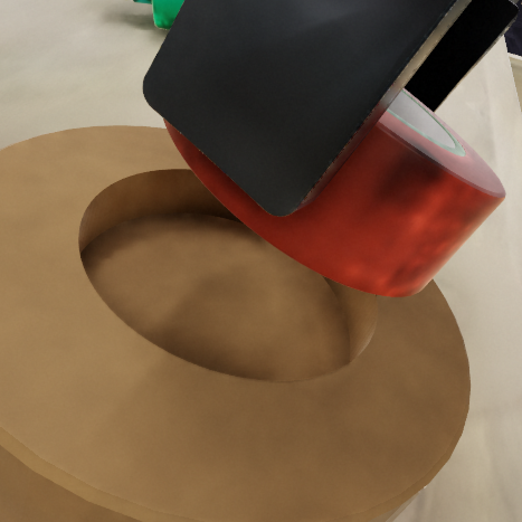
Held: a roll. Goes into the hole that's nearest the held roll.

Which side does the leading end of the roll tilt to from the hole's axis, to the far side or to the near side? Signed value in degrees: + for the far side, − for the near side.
-3

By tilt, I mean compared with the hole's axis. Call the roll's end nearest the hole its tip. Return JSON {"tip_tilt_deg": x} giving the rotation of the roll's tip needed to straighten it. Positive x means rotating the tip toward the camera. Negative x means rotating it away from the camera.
{"tip_tilt_deg": -3}

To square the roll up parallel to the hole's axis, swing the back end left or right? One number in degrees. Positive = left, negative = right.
12

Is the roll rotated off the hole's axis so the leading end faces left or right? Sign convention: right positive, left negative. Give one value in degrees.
-12

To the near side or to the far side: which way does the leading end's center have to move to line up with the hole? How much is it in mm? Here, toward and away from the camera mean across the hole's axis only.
3 mm to the near side

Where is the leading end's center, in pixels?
[306, 176]

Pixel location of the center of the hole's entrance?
[245, 251]

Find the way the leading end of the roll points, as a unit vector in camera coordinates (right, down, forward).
[-0.58, 0.72, 0.38]

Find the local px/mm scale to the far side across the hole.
3.3

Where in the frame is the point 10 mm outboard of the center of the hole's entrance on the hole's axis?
[264, 206]

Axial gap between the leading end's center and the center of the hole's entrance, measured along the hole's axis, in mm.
17 mm

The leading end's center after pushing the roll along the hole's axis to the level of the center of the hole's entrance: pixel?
[271, 251]

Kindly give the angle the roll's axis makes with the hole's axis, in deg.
12
